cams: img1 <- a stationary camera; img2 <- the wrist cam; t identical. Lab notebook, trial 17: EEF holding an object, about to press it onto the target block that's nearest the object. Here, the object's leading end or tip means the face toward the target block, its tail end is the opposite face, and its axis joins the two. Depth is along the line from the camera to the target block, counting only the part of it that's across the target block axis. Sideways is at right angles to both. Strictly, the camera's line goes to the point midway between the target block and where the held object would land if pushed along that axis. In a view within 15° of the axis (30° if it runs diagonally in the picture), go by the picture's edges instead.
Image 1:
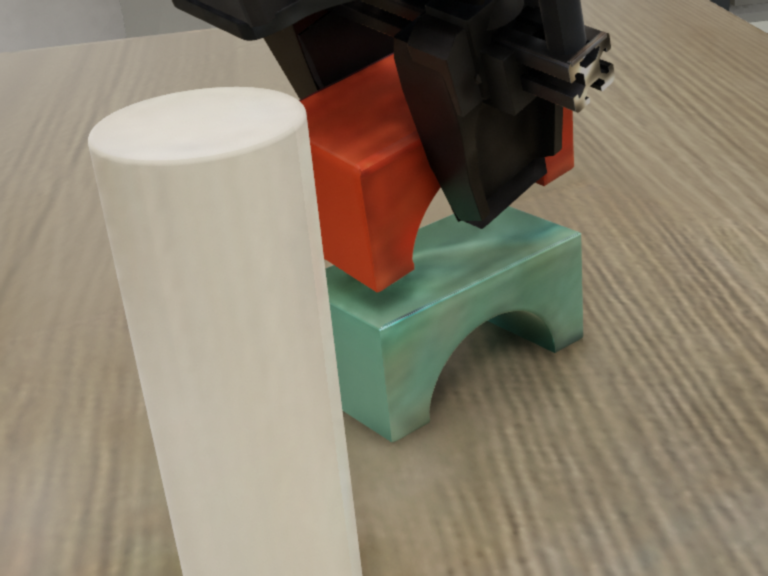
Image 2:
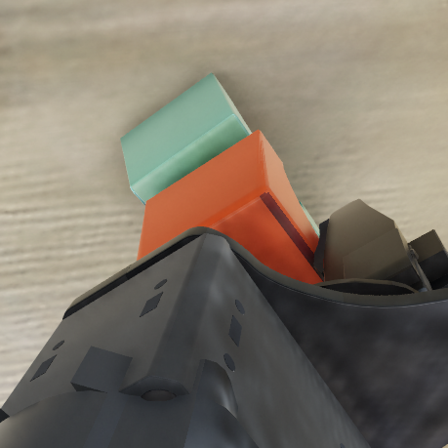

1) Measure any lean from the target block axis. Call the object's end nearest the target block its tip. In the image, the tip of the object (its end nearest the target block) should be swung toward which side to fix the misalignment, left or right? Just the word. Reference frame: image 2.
left
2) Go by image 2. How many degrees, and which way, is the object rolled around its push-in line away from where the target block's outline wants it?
1.7° counterclockwise.
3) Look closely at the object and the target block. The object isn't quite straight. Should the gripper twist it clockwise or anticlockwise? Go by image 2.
clockwise
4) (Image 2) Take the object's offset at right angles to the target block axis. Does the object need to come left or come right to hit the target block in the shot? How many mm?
Left, 3 mm
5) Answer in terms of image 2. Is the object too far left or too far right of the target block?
right
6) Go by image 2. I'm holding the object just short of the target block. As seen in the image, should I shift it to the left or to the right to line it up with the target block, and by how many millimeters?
To the left, 3 mm
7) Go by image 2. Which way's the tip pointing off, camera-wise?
Away from the camera.
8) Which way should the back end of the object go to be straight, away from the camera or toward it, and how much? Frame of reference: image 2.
Away from the camera, 6.0 degrees.
